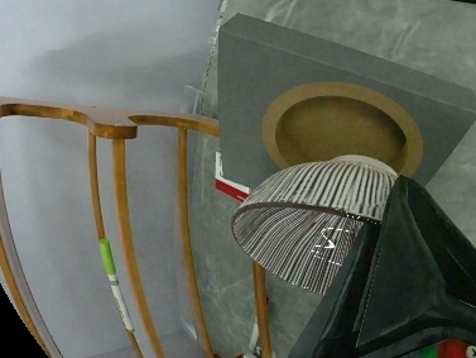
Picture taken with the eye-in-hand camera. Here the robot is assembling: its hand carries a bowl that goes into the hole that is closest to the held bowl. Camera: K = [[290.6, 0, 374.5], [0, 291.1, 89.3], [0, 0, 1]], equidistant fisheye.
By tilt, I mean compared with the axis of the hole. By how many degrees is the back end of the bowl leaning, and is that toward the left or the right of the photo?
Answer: 5.9°, toward the left.
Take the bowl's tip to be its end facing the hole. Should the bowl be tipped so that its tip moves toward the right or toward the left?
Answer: Its tip should move toward the left.
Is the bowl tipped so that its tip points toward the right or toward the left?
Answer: Its tip points toward the right.
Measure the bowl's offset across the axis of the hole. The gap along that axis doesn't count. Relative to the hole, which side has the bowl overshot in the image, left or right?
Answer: Right
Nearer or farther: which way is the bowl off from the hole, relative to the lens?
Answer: Farther
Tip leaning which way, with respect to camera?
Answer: Away from the camera.
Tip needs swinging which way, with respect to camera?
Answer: Toward the camera.
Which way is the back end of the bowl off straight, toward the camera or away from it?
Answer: Toward the camera, by 1.6°.
